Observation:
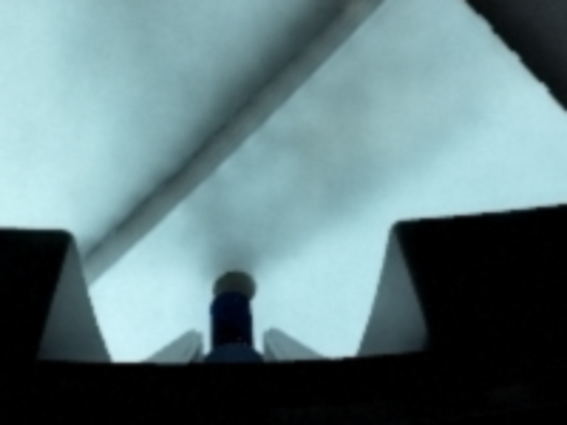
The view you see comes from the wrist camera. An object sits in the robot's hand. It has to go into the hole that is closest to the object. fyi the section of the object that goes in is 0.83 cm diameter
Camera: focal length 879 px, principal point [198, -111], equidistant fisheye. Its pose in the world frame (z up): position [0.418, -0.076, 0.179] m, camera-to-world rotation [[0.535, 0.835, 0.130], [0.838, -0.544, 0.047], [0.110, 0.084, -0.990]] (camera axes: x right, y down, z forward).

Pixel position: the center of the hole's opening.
[234, 289]

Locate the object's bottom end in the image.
[230, 305]

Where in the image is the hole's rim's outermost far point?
[239, 307]

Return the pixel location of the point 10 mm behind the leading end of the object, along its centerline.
[231, 335]

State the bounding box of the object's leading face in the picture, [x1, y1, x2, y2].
[210, 289, 251, 321]

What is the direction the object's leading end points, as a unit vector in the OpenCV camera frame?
[0.01, -0.16, 0.99]

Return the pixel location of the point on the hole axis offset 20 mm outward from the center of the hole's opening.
[250, 342]

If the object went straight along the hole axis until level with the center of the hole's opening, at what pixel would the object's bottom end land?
[228, 297]

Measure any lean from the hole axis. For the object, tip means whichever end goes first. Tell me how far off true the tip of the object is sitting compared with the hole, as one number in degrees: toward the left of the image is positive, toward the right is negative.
-7.9°

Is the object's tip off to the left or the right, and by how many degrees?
The right, 7.9°

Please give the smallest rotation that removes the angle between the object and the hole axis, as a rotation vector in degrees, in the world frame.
[-8, 0, 0]

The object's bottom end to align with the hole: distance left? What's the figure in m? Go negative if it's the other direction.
-0.0018

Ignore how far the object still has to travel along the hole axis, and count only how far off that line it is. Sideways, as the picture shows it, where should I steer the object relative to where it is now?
Further right

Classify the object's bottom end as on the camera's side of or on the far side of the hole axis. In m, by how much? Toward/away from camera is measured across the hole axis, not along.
0.0013 m to the far side

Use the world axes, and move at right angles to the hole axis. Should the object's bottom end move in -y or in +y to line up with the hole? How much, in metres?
0.0021 m +y

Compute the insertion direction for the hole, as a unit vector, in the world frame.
[0.00, 0.00, -1.00]

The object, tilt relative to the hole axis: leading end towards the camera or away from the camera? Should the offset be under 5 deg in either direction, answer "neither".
neither
